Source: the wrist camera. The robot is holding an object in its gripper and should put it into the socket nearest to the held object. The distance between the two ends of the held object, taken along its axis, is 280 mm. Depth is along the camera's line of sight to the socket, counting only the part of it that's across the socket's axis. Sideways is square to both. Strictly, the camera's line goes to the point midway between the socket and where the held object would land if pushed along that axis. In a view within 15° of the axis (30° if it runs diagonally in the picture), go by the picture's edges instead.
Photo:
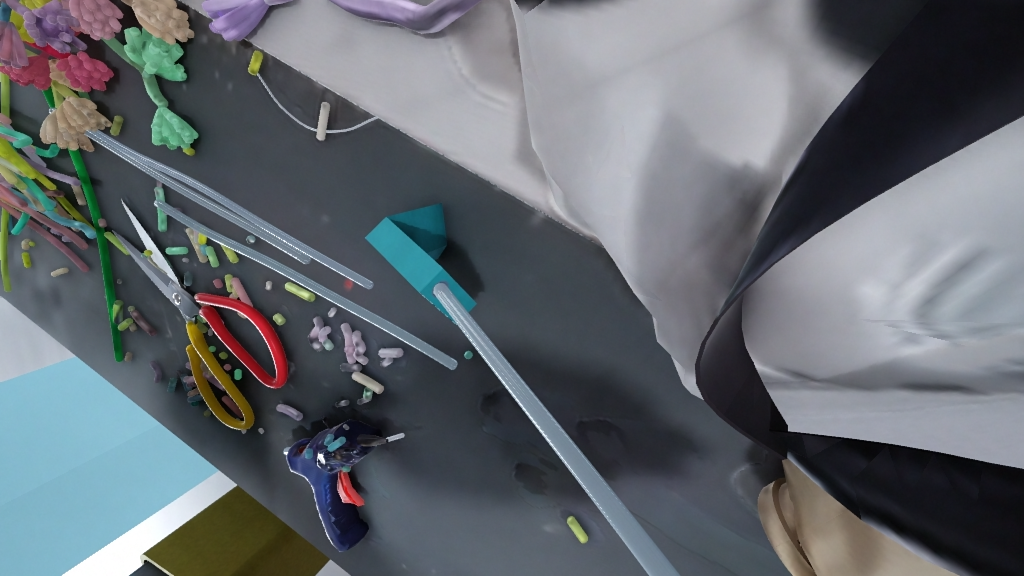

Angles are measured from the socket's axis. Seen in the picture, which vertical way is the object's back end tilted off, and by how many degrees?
Down, 6°
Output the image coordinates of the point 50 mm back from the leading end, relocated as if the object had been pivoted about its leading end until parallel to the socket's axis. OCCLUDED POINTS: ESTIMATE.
(506,352)
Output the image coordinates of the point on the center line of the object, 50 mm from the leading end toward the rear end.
(494,358)
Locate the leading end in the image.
(437,286)
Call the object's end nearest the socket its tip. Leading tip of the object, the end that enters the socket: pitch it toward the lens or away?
Toward the lens
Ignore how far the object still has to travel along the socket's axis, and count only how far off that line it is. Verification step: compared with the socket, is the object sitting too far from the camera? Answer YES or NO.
NO
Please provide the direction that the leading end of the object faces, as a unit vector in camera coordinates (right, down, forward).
[-0.55, -0.57, 0.62]
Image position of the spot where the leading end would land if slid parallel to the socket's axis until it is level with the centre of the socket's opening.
(437,285)
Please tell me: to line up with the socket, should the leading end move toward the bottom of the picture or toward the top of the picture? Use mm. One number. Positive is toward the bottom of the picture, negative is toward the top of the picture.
0
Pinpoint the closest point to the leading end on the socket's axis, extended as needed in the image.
(441,289)
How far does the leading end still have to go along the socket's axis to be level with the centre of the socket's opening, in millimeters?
1 mm
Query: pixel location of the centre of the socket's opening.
(440,289)
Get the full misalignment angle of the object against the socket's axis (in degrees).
7 degrees
